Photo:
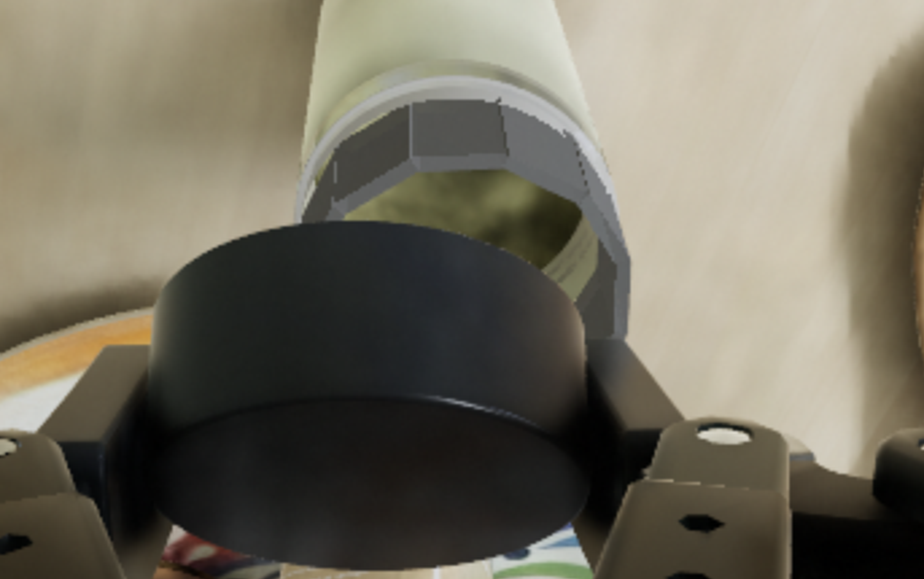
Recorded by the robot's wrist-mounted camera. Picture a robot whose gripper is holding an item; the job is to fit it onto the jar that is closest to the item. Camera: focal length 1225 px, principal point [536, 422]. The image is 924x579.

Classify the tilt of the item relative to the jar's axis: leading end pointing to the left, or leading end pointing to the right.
right
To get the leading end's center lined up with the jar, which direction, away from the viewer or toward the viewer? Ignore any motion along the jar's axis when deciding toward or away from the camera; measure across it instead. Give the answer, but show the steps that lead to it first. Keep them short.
Leading end at [374, 343], jar at [467, 308]
Gap along the axis ≈ 15.1 mm
Pushed straight on, it lands at [375, 277]
Its miss has a component of 34.5 px toward the viewer
Scale that way ≈ 6.7 px/mm
Offset = 34.5 / 6.7 = 5.1 mm
=> away
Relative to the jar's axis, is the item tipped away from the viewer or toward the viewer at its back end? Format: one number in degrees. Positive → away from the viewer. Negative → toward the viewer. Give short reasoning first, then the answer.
If it were straight, the item would be seen about 33° from end-on
It's seen about 60° from end-on
Its back end leans 60 - 33 = 27° away from the viewer, so its leading end points toward the viewer
=> 27
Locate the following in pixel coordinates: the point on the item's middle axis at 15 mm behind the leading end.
[373, 460]
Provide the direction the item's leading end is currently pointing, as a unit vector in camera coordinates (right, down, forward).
[-0.05, -0.90, 0.43]
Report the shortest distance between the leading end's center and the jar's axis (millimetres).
12.7 mm
